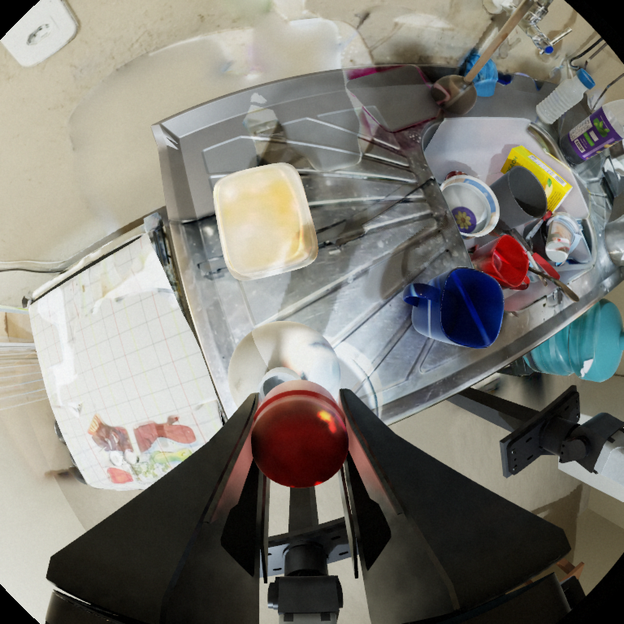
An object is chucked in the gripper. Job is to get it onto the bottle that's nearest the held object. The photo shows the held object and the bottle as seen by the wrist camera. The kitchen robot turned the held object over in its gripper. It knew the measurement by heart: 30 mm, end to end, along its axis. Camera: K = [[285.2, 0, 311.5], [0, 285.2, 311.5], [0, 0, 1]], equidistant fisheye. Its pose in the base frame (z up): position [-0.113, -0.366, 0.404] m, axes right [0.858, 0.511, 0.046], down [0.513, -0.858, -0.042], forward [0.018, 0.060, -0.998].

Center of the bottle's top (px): (279, 395)
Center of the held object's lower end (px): (299, 417)
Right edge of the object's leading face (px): (339, 417)
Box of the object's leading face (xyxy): [259, 379, 339, 453]
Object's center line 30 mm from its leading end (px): (300, 449)
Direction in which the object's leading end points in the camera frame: [-0.05, 0.10, 0.99]
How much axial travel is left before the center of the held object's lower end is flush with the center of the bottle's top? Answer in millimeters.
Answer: Hard to tell when looking along the axis: about 23 to 38 mm. A look from the side would help.
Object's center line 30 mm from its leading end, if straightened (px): (299, 455)
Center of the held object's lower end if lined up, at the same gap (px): (273, 419)
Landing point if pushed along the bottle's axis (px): (299, 394)
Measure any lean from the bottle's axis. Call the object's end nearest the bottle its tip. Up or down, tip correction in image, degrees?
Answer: Up 3°
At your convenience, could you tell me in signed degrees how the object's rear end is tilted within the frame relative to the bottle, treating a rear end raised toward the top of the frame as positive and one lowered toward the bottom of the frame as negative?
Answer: +3°
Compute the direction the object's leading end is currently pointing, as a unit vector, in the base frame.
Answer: [0.03, -0.05, -1.00]
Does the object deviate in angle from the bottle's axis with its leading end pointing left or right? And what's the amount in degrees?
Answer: 0°
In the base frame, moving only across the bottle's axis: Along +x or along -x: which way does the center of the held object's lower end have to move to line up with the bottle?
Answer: -x
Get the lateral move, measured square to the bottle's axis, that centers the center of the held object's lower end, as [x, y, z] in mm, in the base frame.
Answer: [-7.5, -5.0, 0.0]
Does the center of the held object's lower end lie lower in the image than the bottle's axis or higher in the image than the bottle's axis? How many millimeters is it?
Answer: Higher, 1 mm
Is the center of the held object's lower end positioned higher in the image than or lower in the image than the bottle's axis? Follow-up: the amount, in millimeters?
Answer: Higher, 1 mm
